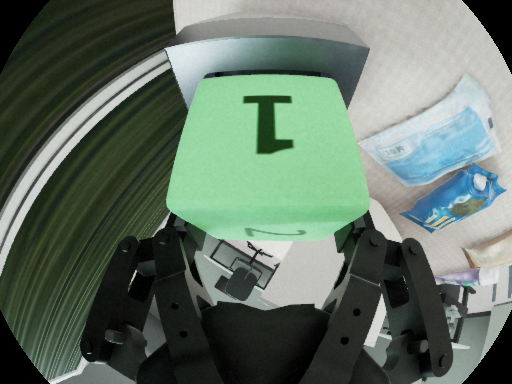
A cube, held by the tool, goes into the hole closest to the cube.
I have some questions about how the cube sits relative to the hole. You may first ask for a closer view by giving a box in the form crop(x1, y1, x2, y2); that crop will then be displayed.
crop(130, 20, 420, 310)
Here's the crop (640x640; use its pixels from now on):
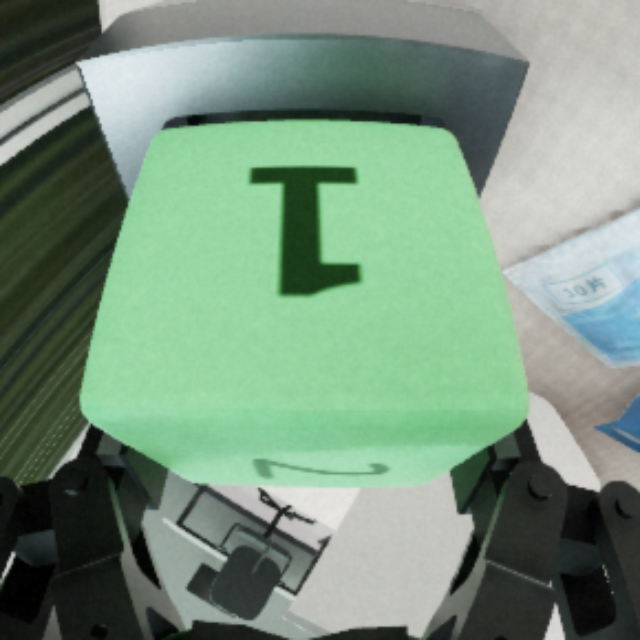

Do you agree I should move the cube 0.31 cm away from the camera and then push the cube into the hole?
Not yet. Tilt the cube's tail end 2° towards the camera, pivoting on its leading end. Then make that move, and guide it straight in.
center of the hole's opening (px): [309, 213]
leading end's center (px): [308, 217]
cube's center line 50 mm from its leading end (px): [309, 378]
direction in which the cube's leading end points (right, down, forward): [0.03, -0.93, 0.37]
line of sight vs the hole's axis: 44°
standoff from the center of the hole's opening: 0.51 cm
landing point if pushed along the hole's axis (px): [307, 205]
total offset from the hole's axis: 0.32 cm
